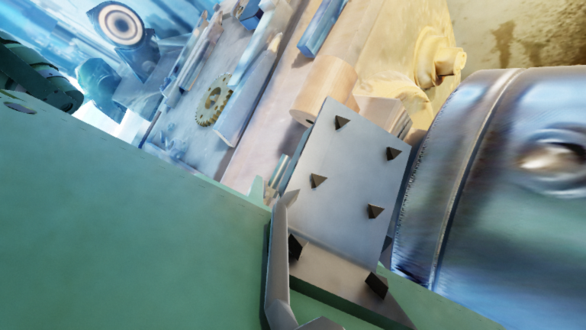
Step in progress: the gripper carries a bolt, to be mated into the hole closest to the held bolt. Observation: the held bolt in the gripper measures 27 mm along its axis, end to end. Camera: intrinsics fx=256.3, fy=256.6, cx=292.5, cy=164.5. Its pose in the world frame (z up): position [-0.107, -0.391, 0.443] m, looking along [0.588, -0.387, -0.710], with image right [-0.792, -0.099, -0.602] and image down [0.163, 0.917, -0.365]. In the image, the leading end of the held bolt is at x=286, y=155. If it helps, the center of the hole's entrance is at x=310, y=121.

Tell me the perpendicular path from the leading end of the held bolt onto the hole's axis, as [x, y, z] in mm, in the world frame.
[1.0, -0.5, -6.5]
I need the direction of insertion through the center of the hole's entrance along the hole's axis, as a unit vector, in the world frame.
[-0.44, -0.90, 0.00]
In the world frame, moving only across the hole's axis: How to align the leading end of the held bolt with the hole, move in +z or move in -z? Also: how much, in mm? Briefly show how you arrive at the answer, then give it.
Move right ≈ 3.9 mm, along [-0.62, 0.31, -0.72]
Move away from the camera ≈ 5.3 mm, along [0.65, -0.32, -0.69]
z: 3.9 × -0.72 + 5.3 × -0.69 = -6.5 mm
Answer: -z, 6.5 mm
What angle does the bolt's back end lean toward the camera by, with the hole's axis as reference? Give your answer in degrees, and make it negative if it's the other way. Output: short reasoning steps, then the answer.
If it were straight, the bolt would be seen about 84° from end-on
It's seen about 84° from end-on
Its back end leans 84 - 84 = 0°
Answer: 0
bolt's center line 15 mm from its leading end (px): x=276, y=177
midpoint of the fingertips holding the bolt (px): x=265, y=200
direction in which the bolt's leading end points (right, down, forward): [0.44, -0.90, 0.09]
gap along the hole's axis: 27.5 mm
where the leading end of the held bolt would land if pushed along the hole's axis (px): x=305, y=117
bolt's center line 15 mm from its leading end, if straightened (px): x=276, y=177
